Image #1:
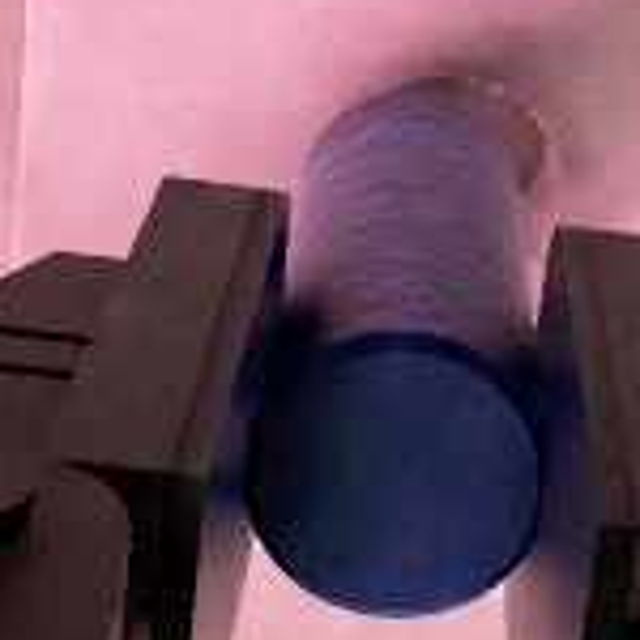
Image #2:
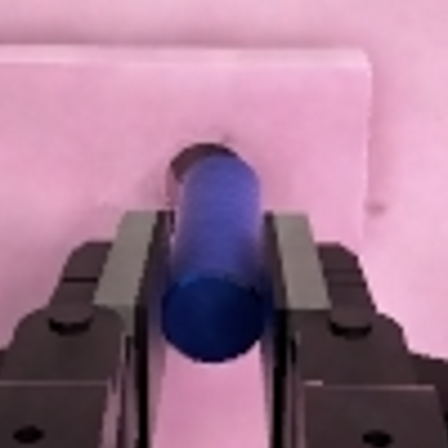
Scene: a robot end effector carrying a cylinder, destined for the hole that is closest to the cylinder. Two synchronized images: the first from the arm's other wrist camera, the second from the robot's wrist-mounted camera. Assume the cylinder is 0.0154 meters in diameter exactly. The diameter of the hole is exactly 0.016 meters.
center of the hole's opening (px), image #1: [445, 187]
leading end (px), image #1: [406, 197]
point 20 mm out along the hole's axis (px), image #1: [446, 288]
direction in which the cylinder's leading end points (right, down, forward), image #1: [-0.02, -0.29, 0.96]
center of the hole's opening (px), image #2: [207, 184]
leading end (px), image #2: [221, 191]
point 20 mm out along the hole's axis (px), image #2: [202, 223]
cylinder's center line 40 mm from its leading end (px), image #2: [214, 291]
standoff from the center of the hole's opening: 3.7 mm
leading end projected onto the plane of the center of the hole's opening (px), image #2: [221, 185]
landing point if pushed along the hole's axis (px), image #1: [407, 181]
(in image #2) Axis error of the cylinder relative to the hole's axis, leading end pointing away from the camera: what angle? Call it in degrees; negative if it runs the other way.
-2
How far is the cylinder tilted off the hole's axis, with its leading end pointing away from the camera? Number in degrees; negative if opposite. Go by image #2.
-2
